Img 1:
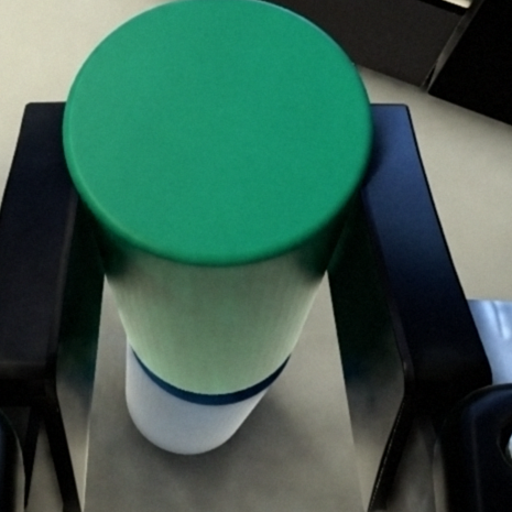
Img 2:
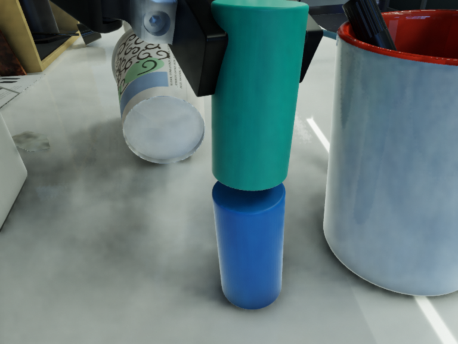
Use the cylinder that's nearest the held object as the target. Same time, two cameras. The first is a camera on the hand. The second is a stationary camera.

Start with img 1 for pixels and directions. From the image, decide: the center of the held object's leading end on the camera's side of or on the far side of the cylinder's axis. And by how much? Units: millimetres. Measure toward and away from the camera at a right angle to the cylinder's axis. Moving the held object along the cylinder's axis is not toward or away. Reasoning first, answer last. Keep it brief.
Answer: Img 1: bottom at (212, 305), cylinder at (212, 319)
Img 2: bottom at (249, 170), cylinder at (248, 189)
Let g be the gap along the axis, d the offset away from img 1's camera, and s the offset to the right in img 1
s ≈ -0.7 mm
In img 1 it looks 2.1 mm out along the axis: 0.31 g + 0.95 d + 0.01 s = 2.1
In img 2 it looks 7.1 mm out along the axis: 0.8 g - 0.59 d - 0.11 s = 7.1
Solving: g = 8.4 mm, d = -0.5 mm
Answer: 0.5 mm to the camera's side
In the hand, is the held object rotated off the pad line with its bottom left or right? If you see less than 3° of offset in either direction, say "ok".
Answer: ok
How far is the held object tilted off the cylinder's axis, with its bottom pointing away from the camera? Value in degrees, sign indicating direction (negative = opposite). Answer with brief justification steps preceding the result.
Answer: Bottom at (212, 305)
50 mm back along its center line: (215, 163)
If it were straight, that would be at (259, 157)
The difference has a component of 17.9 px towards the camera
At about 8.41 px/mm, that's 17.9 / 8.41 = 2.1 mm
Its top leans asin(2.1 / 50) = 2° that way, so its bottom points away from the camera
Answer: +2
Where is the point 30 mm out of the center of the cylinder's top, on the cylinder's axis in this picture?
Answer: (233, 254)
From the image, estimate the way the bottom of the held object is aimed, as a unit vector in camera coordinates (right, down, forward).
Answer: [0.03, 0.37, 0.93]
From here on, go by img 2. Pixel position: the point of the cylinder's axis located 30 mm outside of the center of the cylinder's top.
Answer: (246, 120)
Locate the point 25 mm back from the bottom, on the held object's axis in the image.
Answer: (253, 109)
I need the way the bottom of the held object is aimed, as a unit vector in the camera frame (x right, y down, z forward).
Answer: [-0.02, 0.86, 0.51]
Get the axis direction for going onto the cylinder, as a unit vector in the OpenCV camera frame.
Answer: [0.05, 0.83, 0.56]
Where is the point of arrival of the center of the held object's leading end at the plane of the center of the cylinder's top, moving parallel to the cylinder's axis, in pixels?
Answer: (249, 188)
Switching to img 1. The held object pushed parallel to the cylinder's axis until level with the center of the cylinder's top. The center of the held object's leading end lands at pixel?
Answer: (207, 320)
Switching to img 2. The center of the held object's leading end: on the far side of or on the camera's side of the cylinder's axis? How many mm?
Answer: 0.7 mm to the far side
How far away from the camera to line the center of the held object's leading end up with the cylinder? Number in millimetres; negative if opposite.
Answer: -0.7
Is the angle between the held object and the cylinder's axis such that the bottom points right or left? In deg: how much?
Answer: 4° left
